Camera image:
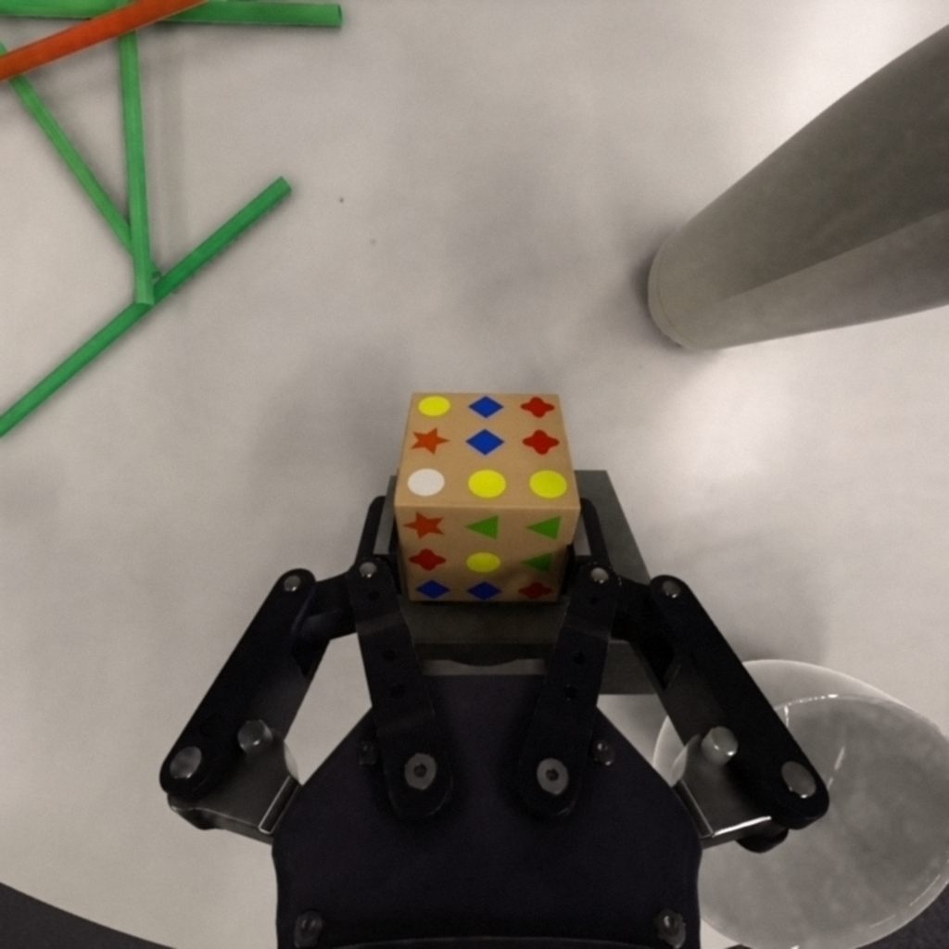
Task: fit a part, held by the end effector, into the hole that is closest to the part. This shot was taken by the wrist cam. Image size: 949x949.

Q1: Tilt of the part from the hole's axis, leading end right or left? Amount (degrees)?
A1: 1 degree right

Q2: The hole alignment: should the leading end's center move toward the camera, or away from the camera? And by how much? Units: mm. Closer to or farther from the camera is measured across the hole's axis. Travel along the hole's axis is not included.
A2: 3 mm away

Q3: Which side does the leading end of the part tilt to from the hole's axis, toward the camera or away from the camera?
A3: Away

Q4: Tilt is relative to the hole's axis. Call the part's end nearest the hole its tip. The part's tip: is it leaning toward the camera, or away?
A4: away

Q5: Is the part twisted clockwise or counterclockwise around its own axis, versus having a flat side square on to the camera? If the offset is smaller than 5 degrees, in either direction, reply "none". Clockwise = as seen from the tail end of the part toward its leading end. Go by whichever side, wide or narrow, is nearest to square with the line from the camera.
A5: none

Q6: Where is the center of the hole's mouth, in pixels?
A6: [489, 551]

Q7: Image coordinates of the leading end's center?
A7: [483, 542]

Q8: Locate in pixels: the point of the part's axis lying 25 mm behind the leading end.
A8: [483, 502]

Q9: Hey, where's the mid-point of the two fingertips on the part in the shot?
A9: [483, 488]

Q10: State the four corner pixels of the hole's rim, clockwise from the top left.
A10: [427, 507], [547, 508], [567, 606], [417, 605]

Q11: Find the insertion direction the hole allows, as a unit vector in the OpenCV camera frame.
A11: [-0.02, 0.81, 0.58]

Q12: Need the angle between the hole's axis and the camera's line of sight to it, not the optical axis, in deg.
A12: 45

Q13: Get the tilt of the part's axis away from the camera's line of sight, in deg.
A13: 36

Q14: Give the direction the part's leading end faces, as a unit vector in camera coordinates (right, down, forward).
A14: [0.00, 0.69, 0.72]

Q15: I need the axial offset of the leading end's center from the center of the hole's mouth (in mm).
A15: 8

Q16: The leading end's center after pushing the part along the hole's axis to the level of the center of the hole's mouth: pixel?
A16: [482, 556]

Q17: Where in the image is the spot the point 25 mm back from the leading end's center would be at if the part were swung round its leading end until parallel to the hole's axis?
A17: [485, 493]
